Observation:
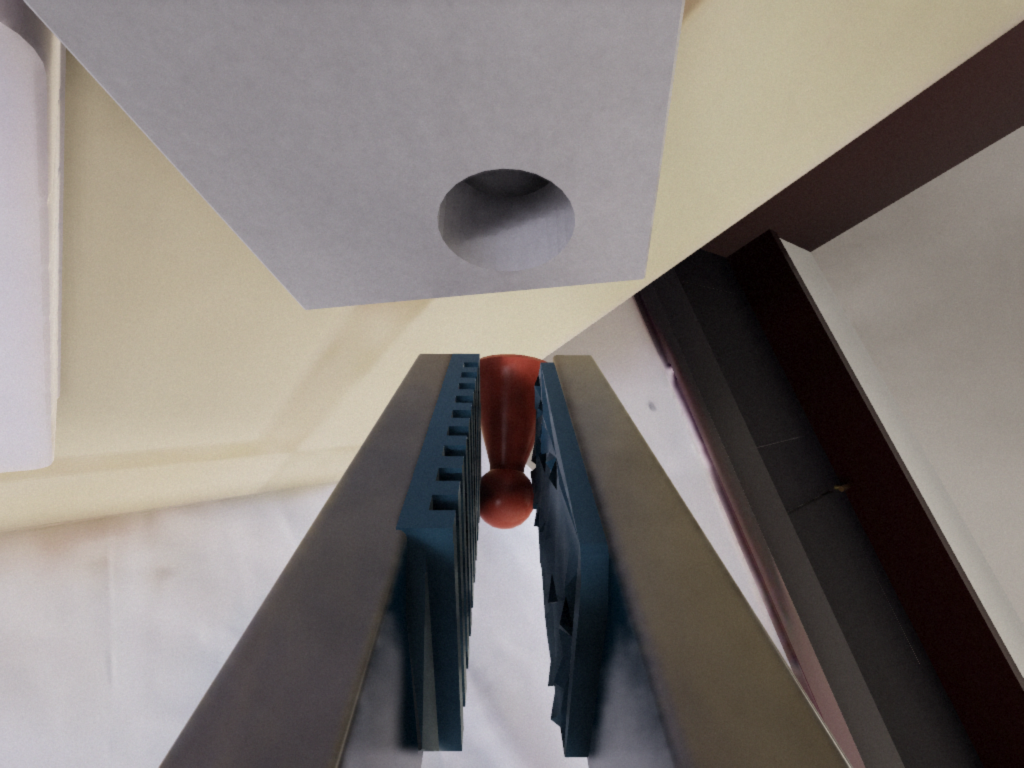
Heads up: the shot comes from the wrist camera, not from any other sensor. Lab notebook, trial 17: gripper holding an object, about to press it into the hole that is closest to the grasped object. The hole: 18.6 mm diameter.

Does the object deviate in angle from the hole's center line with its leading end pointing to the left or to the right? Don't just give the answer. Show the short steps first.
Leading end at [514, 373]
20 mm back along its center line: [505, 488]
If it were straight, that would be at [514, 485]
The difference has a component of 9.1 px to the left
At about 6.3 px/mm, that's 9.1 / 6.3 = 1.4 mm
Its back end leans asin(1.4 / 20) = 4° that way, so its leading end points to the right
Final answer: Right
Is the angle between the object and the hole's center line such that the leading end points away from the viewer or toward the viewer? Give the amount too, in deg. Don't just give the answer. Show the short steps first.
If it were straight, the object would be seen about 62° from end-on
It's seen about 68° from end-on
Its back end leans 68 - 62 = 6° away from the viewer, so its leading end points toward the viewer
Final answer: Toward, 6°
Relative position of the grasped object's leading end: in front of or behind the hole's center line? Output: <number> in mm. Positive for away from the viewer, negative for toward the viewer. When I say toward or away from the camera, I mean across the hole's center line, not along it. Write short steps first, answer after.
Leading end at [514, 373], hole at [506, 226]
Gap along the axis ≈ 9.2 mm
Pushed straight in, it lands at [514, 328]
Its miss has a component of 100.2 px away from the viewer
Scale that way ≈ 3.93 px/mm
Offset = 100.2 / 3.93 = 25.5 mm
Final answer: +25.5
